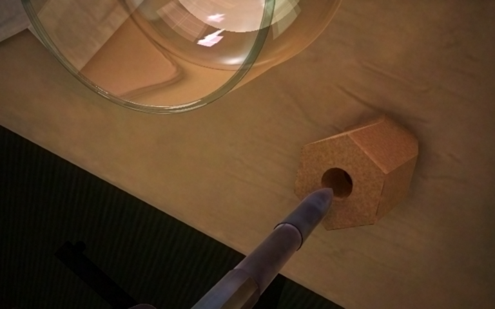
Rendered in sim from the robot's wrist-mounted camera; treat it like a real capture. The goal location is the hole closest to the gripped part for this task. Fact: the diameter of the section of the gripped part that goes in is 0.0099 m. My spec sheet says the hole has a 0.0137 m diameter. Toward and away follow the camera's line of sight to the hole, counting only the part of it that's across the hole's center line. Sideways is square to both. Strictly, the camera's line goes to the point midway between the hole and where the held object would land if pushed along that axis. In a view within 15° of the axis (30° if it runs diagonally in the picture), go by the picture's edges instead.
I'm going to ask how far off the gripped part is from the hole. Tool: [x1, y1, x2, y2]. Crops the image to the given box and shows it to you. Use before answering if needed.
[250, 140, 360, 250]
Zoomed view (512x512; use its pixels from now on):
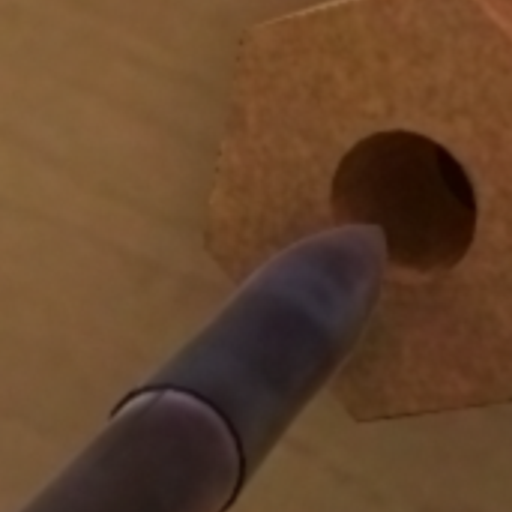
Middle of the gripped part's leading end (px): (376,232)
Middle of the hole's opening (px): (401,207)
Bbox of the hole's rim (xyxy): [330, 130, 476, 282]
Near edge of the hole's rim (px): (465,172)
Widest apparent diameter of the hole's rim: 158 px
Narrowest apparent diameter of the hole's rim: 140 px
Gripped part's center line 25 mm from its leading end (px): (289,327)
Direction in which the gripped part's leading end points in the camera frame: [0.42, -0.22, 0.88]
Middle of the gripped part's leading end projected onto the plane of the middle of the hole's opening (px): (388,225)
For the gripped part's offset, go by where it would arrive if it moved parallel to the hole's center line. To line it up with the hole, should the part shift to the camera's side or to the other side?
the camera's side
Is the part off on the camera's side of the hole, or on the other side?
the other side
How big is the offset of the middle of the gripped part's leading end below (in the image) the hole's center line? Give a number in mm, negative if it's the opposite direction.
+1
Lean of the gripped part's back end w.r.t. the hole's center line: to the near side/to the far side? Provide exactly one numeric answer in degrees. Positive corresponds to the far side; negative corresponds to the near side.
-7
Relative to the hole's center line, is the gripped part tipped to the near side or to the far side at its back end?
Near side
